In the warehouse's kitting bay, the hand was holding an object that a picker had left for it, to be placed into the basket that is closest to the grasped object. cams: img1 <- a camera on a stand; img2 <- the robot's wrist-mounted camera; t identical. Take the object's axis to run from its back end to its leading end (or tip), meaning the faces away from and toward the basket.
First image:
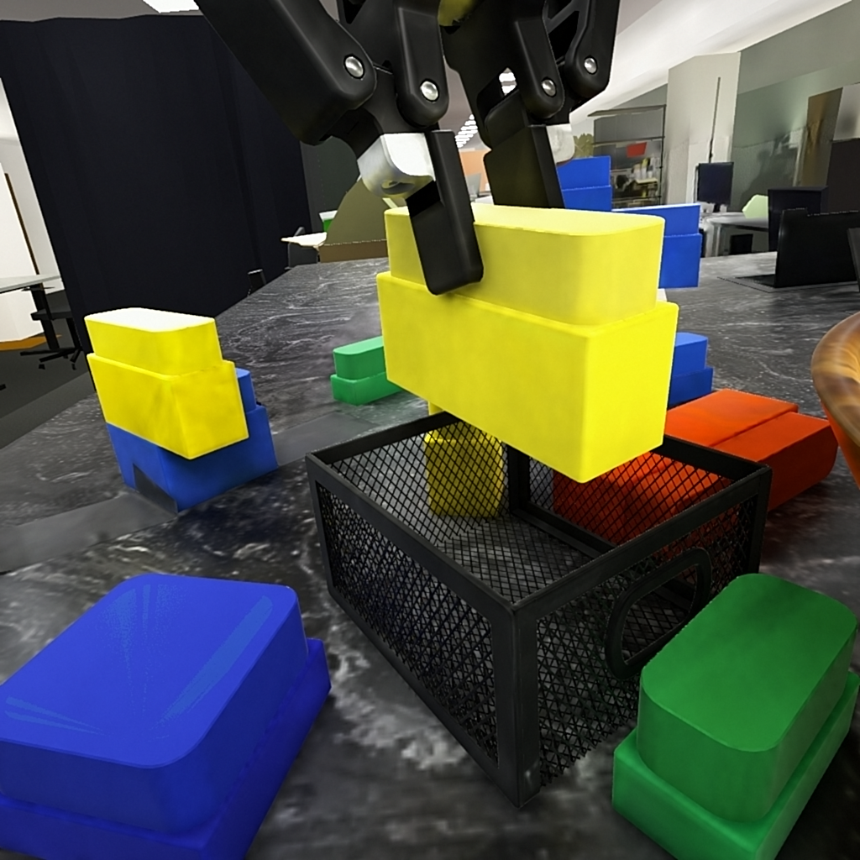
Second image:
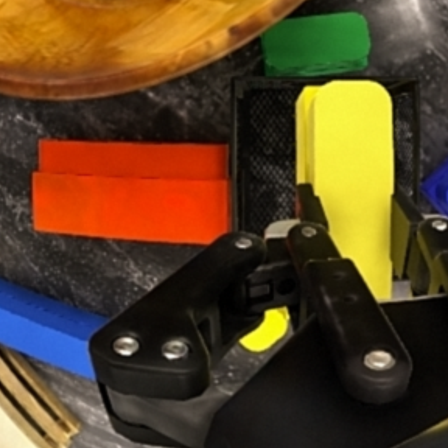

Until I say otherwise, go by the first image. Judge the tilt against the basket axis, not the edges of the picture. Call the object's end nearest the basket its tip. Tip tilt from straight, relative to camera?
4.6° away from the camera.
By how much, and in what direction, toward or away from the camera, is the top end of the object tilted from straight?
4.6° toward the camera
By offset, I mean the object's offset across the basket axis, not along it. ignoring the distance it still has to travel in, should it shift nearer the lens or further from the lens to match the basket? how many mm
nearer the lens, 5 mm
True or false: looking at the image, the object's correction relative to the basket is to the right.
True
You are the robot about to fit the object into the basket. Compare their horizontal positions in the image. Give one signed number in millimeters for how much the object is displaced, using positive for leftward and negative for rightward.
+3 mm
